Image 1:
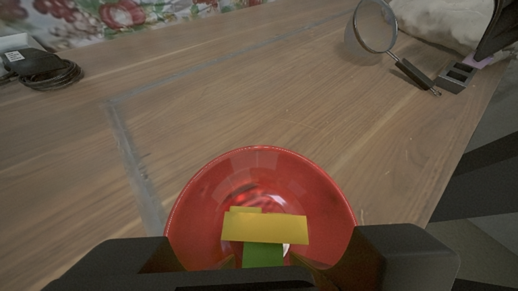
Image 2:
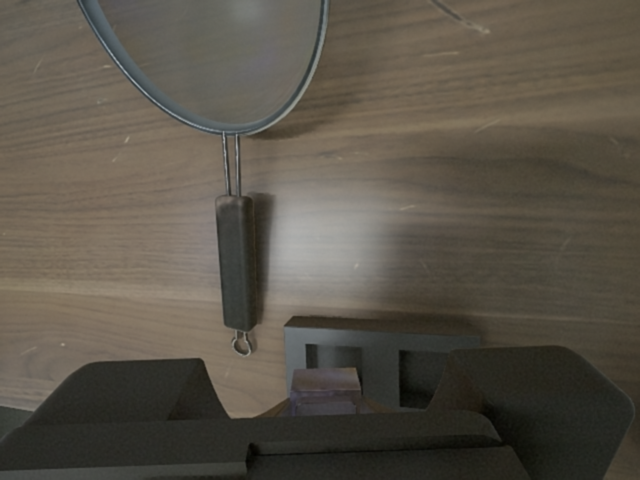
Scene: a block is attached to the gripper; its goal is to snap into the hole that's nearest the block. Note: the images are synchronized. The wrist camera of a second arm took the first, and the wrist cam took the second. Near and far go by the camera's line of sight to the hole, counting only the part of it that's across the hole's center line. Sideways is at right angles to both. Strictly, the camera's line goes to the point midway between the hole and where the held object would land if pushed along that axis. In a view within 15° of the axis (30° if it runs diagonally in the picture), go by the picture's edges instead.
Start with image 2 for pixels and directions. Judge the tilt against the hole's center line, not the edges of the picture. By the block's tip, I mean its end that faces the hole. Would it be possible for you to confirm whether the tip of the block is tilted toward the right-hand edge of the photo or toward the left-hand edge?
It is tilted toward the left-hand edge.
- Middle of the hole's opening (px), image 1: [456, 76]
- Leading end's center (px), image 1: [470, 65]
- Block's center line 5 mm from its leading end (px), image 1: [473, 62]
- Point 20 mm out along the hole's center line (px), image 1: [467, 67]
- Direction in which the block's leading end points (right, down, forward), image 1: [-0.22, 0.65, 0.73]
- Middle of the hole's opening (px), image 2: [333, 372]
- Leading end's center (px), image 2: [325, 397]
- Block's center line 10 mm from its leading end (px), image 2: [325, 410]
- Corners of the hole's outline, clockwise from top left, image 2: [305, 343], [361, 347], [363, 402], [307, 396]
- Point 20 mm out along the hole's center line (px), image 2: [326, 392]
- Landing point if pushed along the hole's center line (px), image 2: [333, 373]
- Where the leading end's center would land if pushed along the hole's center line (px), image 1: [457, 76]
